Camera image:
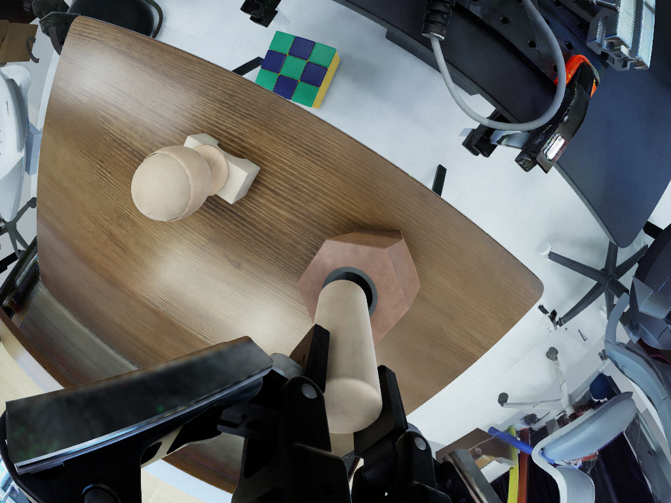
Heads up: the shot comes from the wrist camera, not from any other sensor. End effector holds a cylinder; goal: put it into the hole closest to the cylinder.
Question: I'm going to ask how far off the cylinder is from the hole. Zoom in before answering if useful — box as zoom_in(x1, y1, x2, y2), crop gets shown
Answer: zoom_in(110, 210, 400, 500)
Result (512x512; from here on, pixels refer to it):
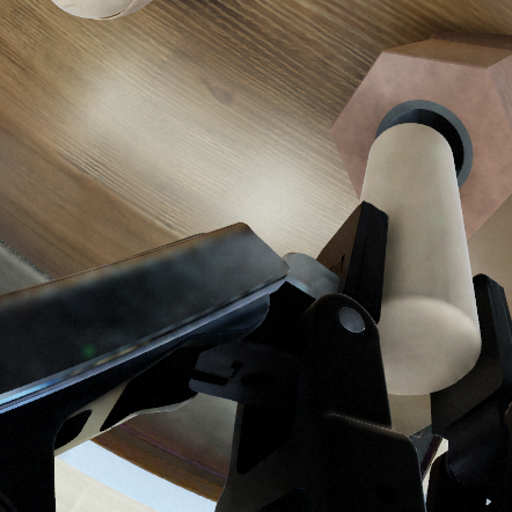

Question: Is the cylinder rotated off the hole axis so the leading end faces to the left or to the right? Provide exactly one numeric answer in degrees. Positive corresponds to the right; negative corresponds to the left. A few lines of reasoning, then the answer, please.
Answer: Leading end at [410, 161]
50 mm back along its center line: [409, 242]
If it were straight, that would be at [339, 214]
The difference has a component of 64.3 px to the right
At about 3.51 px/mm, that's 64.3 / 3.51 = 18.3 mm
Its back end leans asin(18.3 / 50) = 21° that way, so its leading end points to the left
Answer: -21

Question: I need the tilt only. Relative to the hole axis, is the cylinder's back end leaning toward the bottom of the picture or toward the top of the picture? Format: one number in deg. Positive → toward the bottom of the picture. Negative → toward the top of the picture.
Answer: 7

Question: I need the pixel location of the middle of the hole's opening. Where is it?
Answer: [422, 151]

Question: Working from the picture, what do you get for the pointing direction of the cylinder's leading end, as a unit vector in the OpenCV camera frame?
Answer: [0.03, -0.27, 0.96]

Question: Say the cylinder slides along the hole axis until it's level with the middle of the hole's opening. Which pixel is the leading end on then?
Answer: [421, 153]

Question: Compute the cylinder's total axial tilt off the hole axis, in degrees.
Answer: 23 deg
